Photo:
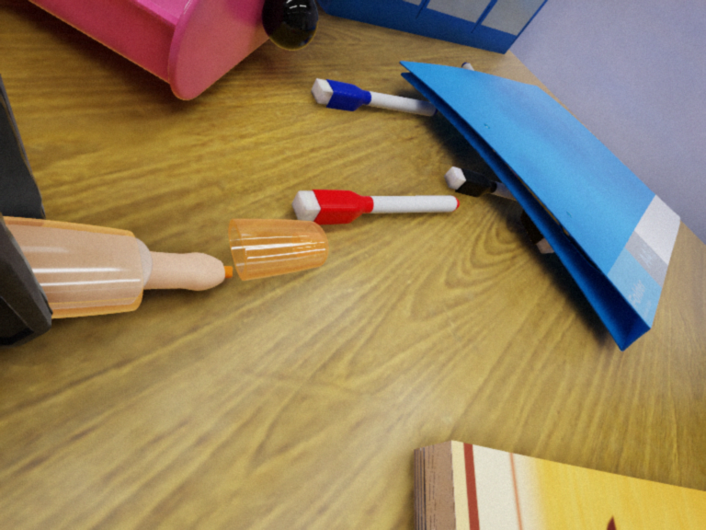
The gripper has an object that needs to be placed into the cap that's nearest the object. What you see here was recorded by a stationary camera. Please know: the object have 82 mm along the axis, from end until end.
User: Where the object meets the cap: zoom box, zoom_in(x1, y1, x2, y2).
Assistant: zoom_in(130, 200, 300, 370)
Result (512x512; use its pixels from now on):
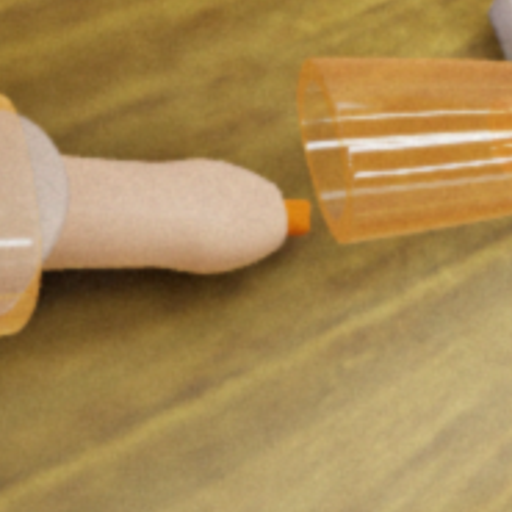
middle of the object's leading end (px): [312, 217]
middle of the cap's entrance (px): [323, 149]
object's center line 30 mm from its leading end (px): [45, 212]
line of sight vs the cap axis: 73 deg
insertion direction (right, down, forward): [0.82, -0.10, 0.56]
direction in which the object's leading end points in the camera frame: [0.66, 0.03, 0.75]
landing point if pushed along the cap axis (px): [336, 215]
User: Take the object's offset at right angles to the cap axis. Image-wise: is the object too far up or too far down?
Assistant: Too far down
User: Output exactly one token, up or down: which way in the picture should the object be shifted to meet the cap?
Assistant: up
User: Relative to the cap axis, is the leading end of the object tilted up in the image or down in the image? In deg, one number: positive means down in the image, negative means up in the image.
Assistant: +7
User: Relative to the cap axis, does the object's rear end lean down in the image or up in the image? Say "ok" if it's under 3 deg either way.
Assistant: up
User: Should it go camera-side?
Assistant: No.
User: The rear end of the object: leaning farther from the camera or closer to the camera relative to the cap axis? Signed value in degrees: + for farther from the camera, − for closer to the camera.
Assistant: -15
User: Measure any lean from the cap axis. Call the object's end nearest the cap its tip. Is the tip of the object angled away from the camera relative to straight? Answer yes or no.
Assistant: yes
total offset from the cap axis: 8.7 mm
